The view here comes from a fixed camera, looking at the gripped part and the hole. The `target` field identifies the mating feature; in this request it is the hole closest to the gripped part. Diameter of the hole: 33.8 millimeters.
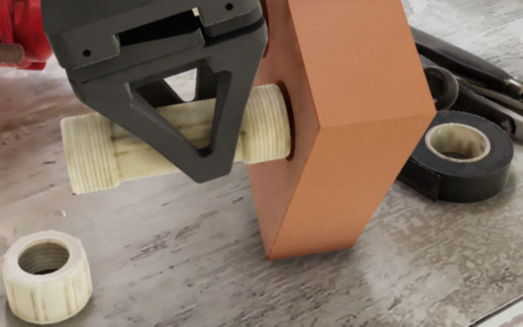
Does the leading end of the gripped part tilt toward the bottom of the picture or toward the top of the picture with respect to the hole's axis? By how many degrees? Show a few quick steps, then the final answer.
Leading end at (281, 120)
50 mm back along its center line: (160, 140)
If it were straight, that would be at (160, 135)
The difference has a component of 5.1 px toward the bottom of the picture
At about 2.51 px/mm, that's 5.1 / 2.51 = 2.0 mm
Its back end leans asin(2.0 / 50) = 2° that way, so its leading end points toward the top of the picture
Answer: Up, 2°

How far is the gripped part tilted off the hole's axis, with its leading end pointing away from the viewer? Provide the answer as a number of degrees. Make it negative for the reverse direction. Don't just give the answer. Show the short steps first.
If it were straight, the gripped part would be seen about 77° from end-on
It's seen about 80° from end-on
Its back end leans 80 - 77 = 3° away from the viewer, so its leading end points toward the viewer
Answer: -3

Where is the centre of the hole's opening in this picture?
(284, 120)

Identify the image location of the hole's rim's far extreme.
(275, 121)

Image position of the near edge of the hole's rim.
(294, 119)

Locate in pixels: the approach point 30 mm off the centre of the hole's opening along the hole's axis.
(212, 129)

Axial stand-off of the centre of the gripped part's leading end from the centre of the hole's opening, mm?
1.0 mm

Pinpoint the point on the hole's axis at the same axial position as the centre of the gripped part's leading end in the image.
(281, 120)

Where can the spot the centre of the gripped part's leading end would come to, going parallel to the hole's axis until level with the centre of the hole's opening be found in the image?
(284, 120)
